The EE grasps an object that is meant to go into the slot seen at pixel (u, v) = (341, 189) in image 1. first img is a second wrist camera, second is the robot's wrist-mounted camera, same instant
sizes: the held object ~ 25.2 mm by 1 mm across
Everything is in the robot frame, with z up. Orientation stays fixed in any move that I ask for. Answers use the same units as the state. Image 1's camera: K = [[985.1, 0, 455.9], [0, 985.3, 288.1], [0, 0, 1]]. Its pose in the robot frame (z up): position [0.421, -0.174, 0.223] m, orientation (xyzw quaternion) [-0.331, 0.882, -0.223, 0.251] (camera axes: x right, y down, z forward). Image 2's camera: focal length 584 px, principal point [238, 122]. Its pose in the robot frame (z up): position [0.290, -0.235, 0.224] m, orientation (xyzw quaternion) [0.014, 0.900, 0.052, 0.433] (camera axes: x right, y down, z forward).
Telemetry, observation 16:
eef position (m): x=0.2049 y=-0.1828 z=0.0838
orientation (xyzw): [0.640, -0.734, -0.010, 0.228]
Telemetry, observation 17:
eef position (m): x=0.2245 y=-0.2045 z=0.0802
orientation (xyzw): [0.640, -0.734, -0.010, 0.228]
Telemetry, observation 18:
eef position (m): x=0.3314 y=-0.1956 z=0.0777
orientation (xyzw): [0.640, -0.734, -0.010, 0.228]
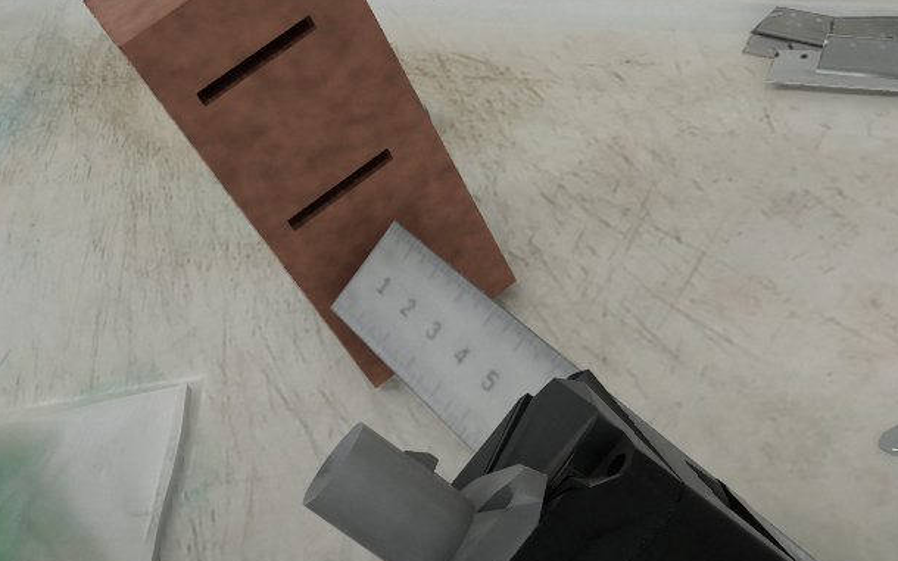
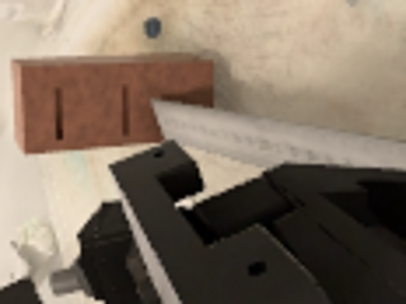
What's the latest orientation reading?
[0.640, -0.734, -0.010, 0.228]

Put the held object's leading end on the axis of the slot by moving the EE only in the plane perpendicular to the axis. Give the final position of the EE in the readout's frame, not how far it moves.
x=0.3340 y=-0.2016 z=0.0951
